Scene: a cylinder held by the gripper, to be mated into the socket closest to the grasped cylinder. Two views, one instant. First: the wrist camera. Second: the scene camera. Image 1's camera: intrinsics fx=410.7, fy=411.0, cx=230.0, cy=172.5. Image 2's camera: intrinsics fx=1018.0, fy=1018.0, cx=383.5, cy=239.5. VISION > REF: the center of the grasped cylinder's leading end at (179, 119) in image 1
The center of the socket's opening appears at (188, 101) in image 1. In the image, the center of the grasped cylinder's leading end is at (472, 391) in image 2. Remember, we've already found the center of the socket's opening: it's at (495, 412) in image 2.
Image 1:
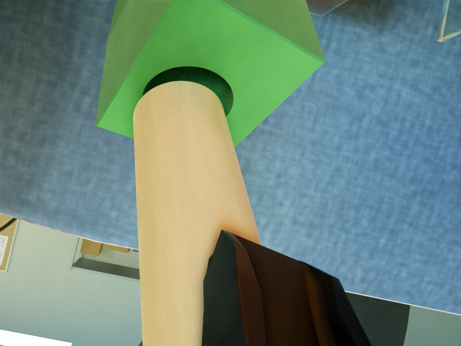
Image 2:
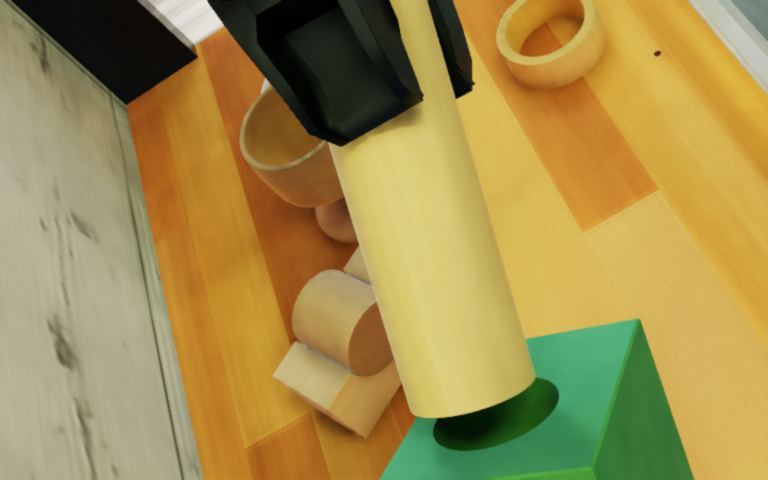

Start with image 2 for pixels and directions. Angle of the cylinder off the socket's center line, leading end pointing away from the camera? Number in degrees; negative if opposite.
-9
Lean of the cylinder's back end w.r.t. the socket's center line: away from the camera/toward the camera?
away
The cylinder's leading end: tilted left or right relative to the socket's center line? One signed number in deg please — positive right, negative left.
-5
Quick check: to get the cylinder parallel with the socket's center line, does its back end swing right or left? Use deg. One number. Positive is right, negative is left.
-5
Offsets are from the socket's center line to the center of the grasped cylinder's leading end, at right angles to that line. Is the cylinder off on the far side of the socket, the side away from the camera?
No
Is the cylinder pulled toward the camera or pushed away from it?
pulled
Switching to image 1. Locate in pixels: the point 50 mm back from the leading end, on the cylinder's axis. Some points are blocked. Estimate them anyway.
(200, 248)
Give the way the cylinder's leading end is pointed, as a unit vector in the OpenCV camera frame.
[-0.19, -0.72, 0.67]
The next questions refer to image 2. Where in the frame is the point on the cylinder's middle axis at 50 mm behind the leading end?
(409, 180)
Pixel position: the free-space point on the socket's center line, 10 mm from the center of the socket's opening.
(480, 374)
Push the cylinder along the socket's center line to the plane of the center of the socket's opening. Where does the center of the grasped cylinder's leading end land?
(483, 418)
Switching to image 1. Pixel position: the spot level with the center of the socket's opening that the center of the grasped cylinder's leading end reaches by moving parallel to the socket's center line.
(179, 103)
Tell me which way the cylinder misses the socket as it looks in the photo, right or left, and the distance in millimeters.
Left, 3.1 millimeters
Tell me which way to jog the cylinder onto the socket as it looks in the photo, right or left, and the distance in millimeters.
Right, 3.1 millimeters
